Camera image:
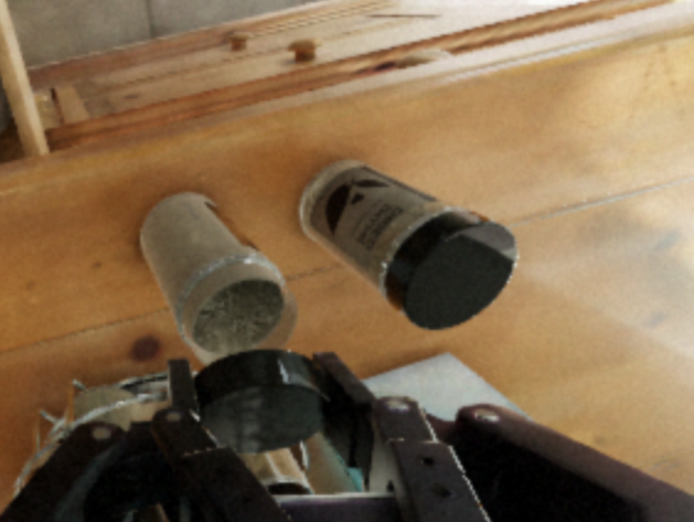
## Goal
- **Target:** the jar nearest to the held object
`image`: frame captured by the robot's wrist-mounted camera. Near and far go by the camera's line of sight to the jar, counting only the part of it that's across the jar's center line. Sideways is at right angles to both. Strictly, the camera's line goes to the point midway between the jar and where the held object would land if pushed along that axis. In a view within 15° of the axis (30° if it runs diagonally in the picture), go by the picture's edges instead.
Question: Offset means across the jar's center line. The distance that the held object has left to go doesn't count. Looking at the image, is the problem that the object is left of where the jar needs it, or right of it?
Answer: It's left of it.
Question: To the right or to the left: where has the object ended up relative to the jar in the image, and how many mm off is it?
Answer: To the left, 8.6 mm
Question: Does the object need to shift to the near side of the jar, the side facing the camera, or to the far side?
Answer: near
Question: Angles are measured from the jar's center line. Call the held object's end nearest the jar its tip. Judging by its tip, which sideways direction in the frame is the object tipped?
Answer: Right
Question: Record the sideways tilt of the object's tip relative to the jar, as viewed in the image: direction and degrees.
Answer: Right, 17°
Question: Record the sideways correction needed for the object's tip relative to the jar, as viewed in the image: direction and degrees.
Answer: Left, 17°
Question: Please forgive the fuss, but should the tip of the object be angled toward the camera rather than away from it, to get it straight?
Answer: No
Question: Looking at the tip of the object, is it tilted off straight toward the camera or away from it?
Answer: Toward
